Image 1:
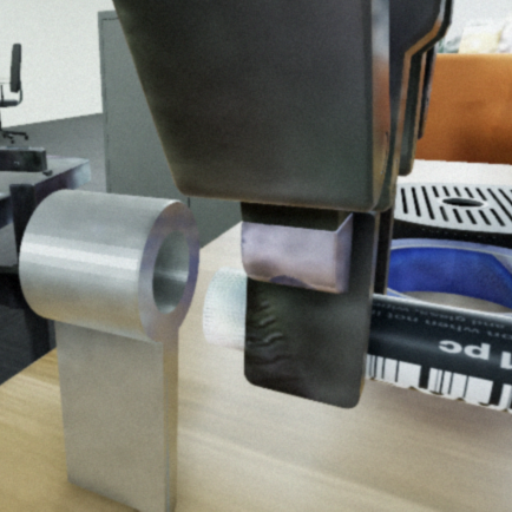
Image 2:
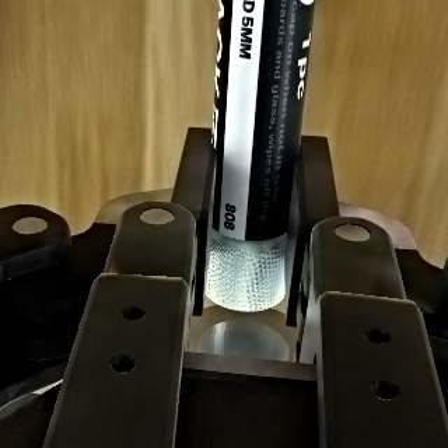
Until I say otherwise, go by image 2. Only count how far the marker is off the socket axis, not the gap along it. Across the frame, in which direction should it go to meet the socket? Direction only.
right

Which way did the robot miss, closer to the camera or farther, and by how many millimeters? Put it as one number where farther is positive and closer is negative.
+7 mm

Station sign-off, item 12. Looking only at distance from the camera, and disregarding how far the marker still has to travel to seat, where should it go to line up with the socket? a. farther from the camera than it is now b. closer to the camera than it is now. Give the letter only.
b

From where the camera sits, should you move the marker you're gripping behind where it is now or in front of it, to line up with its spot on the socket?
In front
